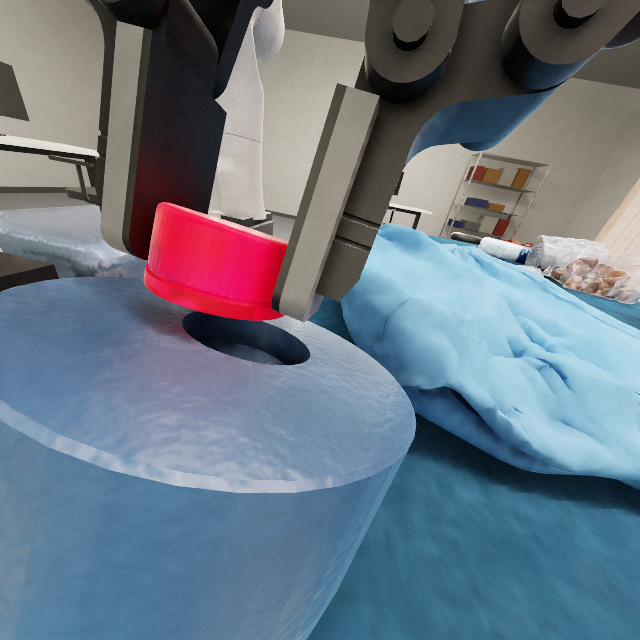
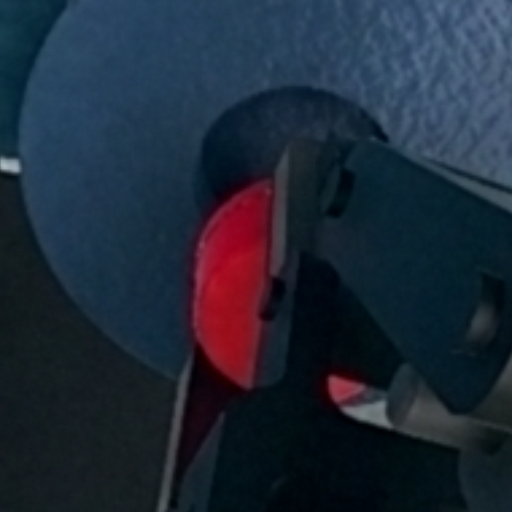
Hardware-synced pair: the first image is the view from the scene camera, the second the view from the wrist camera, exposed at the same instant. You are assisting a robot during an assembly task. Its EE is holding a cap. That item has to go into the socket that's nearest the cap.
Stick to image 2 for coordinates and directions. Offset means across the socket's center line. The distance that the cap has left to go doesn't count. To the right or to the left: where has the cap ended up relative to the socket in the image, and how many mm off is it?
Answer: To the right, 2.7 mm

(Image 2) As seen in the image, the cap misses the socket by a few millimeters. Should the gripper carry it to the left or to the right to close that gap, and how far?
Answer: To the left, 2.7 mm

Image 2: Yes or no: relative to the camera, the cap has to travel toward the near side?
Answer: Yes

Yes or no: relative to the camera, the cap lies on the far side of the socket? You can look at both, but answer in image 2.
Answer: Yes

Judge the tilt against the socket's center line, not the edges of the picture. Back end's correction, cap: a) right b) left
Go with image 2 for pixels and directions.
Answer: b

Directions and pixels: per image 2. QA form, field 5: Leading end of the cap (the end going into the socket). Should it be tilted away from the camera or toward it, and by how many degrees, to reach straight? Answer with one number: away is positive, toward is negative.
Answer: 2°
